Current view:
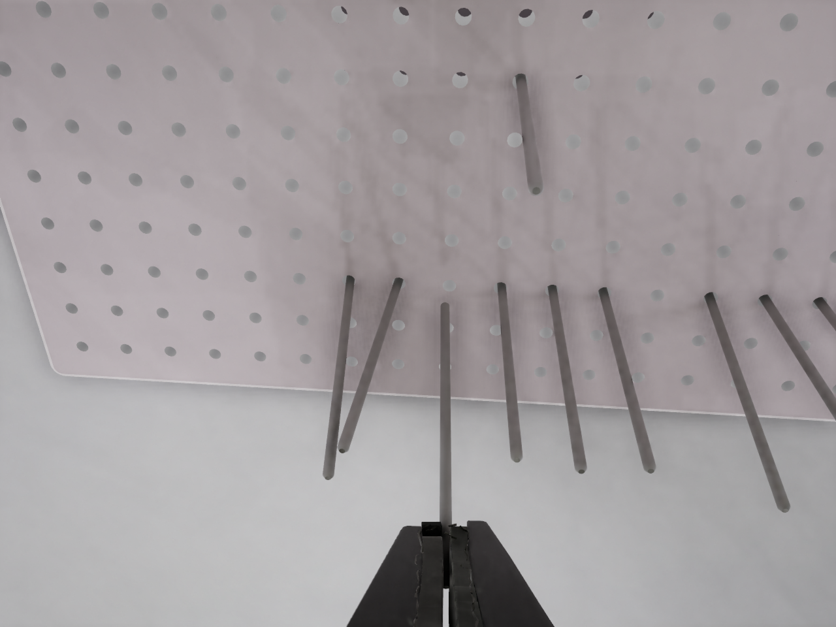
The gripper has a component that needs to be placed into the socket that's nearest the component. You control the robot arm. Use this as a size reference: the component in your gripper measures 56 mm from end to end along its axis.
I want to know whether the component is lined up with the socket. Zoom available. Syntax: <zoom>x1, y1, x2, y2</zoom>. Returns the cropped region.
<zoom>340, 250, 530, 440</zoom>
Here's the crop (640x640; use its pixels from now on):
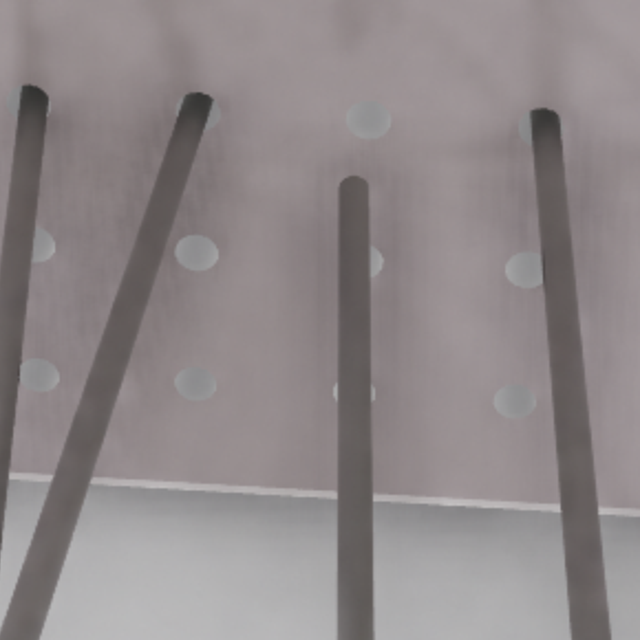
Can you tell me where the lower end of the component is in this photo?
[353, 181]
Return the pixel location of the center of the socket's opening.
[368, 120]
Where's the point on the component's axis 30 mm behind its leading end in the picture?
[355, 604]
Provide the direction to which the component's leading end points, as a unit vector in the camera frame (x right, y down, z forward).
[0.03, -0.66, 0.76]
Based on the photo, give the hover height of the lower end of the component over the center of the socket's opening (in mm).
6.9 mm
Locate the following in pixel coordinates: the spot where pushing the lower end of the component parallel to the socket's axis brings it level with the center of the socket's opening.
[361, 119]
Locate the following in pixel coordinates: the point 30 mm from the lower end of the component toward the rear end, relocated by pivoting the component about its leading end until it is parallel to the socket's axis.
[314, 527]
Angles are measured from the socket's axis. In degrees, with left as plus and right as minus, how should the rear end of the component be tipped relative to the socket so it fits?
+4°
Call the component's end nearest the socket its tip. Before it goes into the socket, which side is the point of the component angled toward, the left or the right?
It's angled toward the left.
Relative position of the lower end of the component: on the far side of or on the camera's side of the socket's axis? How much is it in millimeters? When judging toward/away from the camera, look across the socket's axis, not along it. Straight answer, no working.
0.0 mm
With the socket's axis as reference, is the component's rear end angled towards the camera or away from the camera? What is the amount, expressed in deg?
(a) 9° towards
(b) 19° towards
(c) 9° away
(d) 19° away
c
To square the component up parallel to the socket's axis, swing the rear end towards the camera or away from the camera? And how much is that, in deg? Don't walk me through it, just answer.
Towards, 9°
